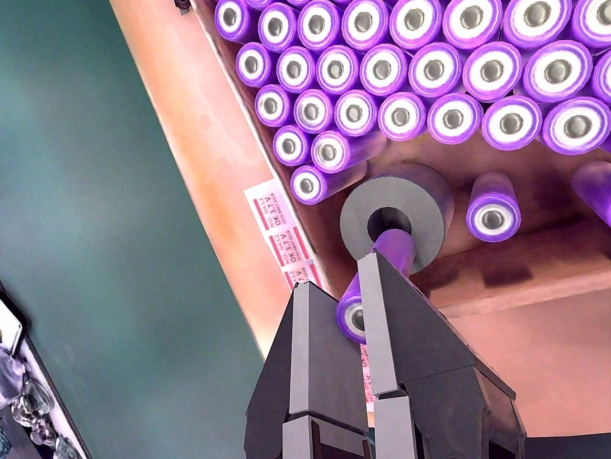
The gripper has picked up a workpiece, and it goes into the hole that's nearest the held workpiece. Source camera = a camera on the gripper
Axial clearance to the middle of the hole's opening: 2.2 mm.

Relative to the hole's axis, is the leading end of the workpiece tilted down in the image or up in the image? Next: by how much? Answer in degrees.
0 deg
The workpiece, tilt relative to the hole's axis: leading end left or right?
left
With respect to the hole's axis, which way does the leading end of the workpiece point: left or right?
left
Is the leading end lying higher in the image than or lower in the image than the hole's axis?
lower
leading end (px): (395, 246)
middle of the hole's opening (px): (388, 228)
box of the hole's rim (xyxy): [367, 207, 411, 249]
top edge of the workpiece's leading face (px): (397, 228)
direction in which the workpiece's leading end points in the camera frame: [0.37, -0.30, 0.88]
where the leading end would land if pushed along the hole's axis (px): (397, 245)
